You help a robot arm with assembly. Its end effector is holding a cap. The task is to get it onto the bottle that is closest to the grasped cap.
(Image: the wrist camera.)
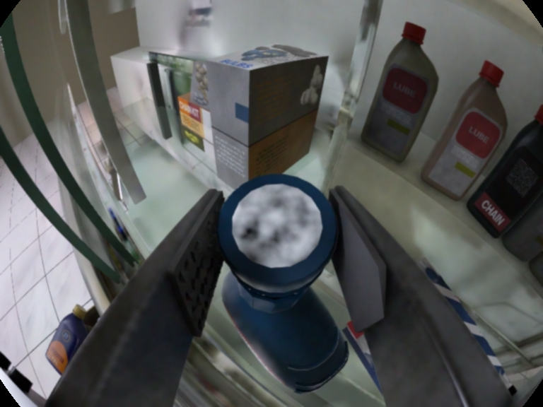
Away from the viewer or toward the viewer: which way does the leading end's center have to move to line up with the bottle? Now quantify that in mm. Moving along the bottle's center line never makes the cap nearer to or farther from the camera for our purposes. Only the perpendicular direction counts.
toward, 3 mm
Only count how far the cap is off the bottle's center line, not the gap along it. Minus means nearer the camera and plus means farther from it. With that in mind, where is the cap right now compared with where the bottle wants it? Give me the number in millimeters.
+3 mm
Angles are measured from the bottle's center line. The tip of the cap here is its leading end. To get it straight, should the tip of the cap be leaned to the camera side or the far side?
Lean it 13° to the camera side.
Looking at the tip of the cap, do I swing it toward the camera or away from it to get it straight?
Toward
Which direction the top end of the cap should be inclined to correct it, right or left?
It should be inclined to the right.
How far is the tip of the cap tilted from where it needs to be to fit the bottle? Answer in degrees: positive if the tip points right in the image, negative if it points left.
+3°
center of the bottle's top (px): (274, 263)
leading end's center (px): (277, 246)
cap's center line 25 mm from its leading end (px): (277, 222)
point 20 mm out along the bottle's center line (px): (279, 240)
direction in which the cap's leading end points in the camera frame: [0.02, 0.46, 0.89]
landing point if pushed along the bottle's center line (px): (275, 256)
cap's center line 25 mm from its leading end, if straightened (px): (284, 207)
